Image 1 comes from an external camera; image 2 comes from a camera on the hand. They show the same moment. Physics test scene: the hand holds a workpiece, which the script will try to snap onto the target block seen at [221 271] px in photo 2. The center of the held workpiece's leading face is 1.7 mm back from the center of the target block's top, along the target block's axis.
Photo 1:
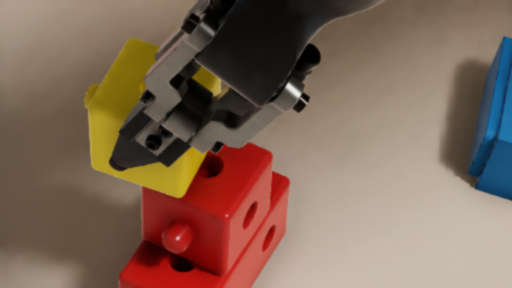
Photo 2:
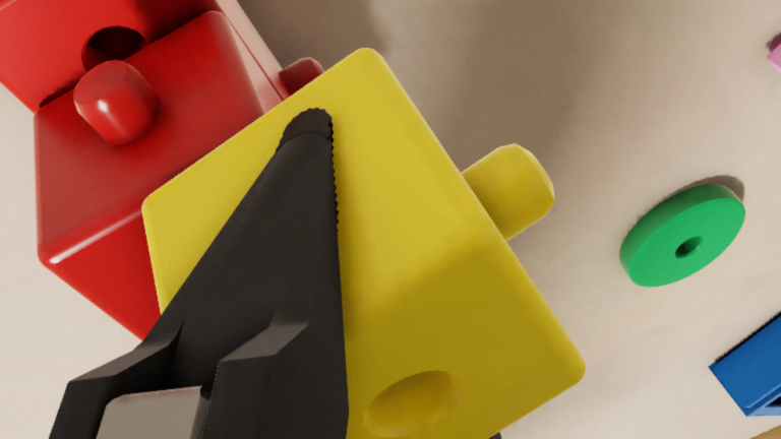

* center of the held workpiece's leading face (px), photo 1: (156,149)
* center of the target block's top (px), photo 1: (207,163)
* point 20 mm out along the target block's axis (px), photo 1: (208,127)
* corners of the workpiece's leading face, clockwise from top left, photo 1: (131,99), (221,129), (181,201), (89,170)
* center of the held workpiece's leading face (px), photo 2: (321,197)
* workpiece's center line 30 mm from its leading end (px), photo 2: (397,367)
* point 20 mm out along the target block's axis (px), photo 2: (253,382)
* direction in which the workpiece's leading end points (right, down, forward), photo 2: [-0.34, -0.65, 0.68]
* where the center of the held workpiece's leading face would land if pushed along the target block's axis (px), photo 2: (317,189)
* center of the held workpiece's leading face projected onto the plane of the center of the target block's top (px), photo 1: (156,152)
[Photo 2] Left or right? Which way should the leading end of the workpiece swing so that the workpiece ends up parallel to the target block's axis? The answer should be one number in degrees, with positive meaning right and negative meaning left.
0
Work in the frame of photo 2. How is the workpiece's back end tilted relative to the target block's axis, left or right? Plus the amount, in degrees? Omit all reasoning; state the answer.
0°
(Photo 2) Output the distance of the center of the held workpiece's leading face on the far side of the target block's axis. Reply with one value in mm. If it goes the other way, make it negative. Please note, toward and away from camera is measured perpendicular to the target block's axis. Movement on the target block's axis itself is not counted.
-8.9
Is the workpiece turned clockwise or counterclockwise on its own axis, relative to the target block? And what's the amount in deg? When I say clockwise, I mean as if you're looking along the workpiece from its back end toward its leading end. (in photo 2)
counterclockwise, 5°
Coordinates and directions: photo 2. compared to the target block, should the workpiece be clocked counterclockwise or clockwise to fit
clockwise
